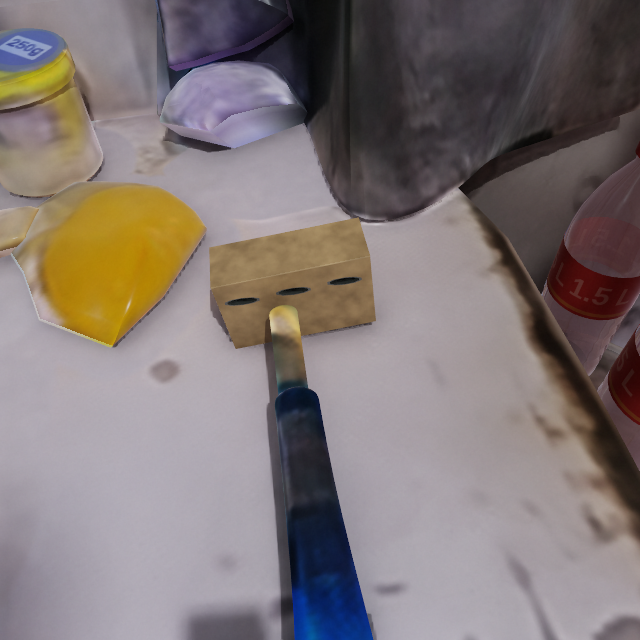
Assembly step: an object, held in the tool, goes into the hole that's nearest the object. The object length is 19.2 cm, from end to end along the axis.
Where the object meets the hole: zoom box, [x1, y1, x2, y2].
[220, 250, 350, 380]
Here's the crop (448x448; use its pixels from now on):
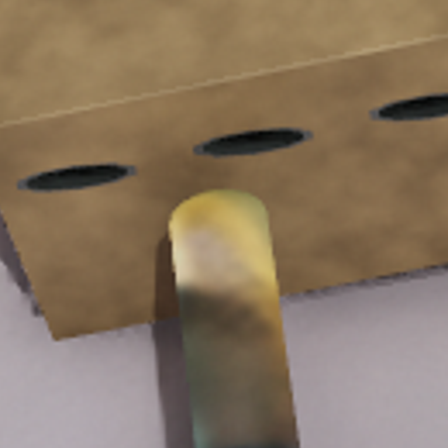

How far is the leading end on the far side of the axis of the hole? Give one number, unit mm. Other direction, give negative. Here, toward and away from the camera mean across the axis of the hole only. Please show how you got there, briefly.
Leading end at (214, 190), hole at (252, 142)
Gap along the axis ≈ 6.0 mm
Pushed straight in, it lands at (210, 159)
Its miss has a component of 10.2 px further from the camera
Scale that way ≈ 5.07 px/mm
Offset = 10.2 / 5.07 = 2.0 mm
Answer: 2.0

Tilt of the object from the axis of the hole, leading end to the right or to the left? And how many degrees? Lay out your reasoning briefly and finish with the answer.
Leading end at (214, 190)
30 mm back along its center line: (238, 369)
If it were straight, that would be at (238, 366)
The difference has a component of 1.0 px to the left
At about 8.02 px/mm, that's 1.0 / 8.02 = 0.1 mm
Its tail end leans asin(0.1 / 30) = 0° that way
Answer: 0 degrees
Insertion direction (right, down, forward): [-0.14, -0.75, 0.65]
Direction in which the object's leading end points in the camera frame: [-0.14, -0.76, 0.64]
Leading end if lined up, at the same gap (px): (258, 174)
